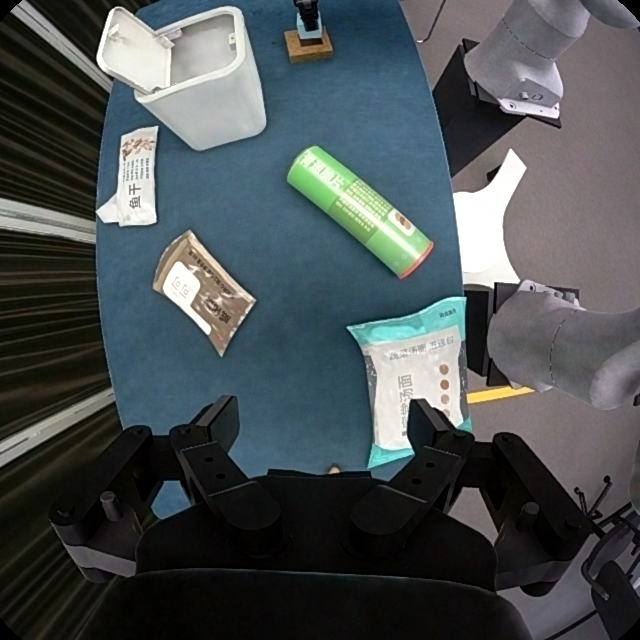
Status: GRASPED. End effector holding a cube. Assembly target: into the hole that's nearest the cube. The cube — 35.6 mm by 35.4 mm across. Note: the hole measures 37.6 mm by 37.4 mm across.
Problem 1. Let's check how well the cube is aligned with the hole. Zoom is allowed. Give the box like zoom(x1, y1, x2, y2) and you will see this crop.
zoom(260, 0, 360, 100)
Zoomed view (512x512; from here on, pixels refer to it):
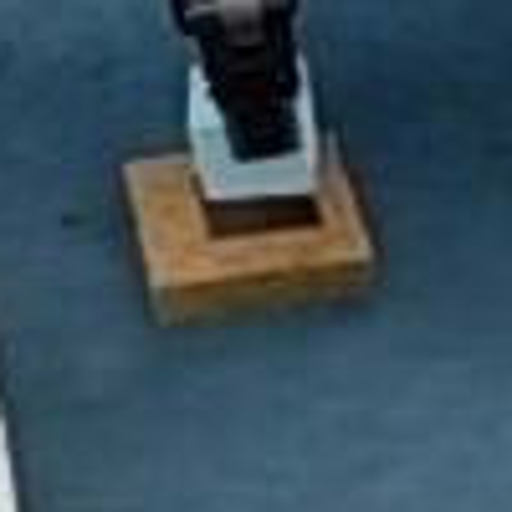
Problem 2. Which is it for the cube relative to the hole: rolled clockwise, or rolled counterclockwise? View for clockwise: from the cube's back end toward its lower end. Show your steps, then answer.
Across its lower end, its midline runs from [207, 169] to [314, 160]
Matched to the hole, that would run from [207, 175] to [313, 155]
So it's rolled about 11° clockwise
Answer: Clockwise
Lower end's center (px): [260, 164]
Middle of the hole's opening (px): [257, 199]
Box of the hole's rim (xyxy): [194, 161, 322, 240]
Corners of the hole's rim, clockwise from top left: [194, 176], [302, 161], [322, 225], [211, 240]
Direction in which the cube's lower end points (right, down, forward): [0.10, -0.12, 0.99]
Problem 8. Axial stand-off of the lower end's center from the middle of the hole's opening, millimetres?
Can't tell exactly from this far: roughly 0 to 57 mm. A closer look would help.
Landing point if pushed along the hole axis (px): [263, 202]
